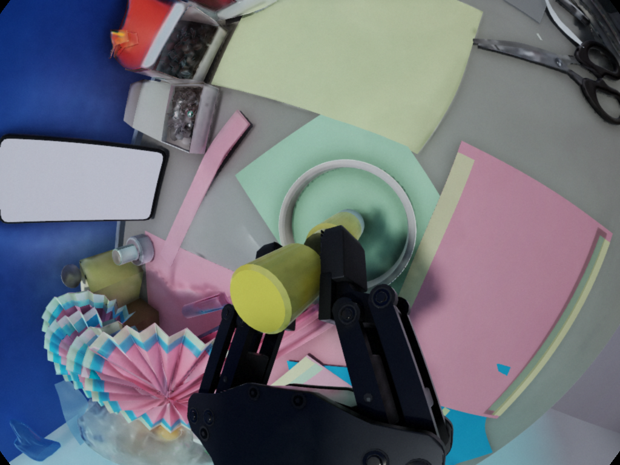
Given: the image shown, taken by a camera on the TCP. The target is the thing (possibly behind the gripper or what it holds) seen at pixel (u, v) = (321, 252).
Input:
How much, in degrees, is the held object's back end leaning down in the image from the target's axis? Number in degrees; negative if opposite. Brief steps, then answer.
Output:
Leading end at [299, 273]
20 mm back along its center line: [264, 296]
If it were straight, that would be at [273, 297]
The difference has a component of 0.9 px down in the image
At about 3.26 px/mm, that's 0.9 / 3.26 = 0.3 mm
Its back end leans asin(0.3 / 20) = 1° that way, so its leading end points up in the image
Answer: 1

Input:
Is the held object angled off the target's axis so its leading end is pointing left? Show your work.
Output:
Leading end at [299, 273]
20 mm back along its center line: [264, 296]
If it were straight, that would be at [273, 297]
The difference has a component of 9.8 px left
At about 3.32 px/mm, that's 9.8 / 3.32 = 3.0 mm
Its back end leans asin(3.0 / 20) = 9° that way, so its leading end points right
Answer: No

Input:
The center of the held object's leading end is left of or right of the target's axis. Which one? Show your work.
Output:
Leading end at [299, 273], target at [321, 252]
Gap along the axis ≈ 21.9 mm
Pushed straight on, it lands at [317, 254]
Its miss has a component of 3.8 px left
Scale that way ≈ 2.35 px/mm
Offset = 3.8 / 2.35 = 1.6 mm
Answer: Left

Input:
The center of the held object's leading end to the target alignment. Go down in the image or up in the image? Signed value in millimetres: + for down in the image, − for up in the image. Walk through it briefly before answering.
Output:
Leading end at [299, 273], target at [321, 252]
Gap along the axis ≈ 21.9 mm
Pushed straight on, it lands at [317, 254]
Its miss has a component of 3.2 px down in the image
Scale that way ≈ 2.33 px/mm
Offset = 3.2 / 2.33 = 1.4 mm
Answer: -1.4
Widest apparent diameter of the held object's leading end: 61 px
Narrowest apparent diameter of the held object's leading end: 50 px
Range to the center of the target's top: 10.7 cm
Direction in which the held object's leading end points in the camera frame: [0.45, -0.20, 0.87]
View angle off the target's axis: 22°
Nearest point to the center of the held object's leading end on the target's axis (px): [303, 269]
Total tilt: 9°
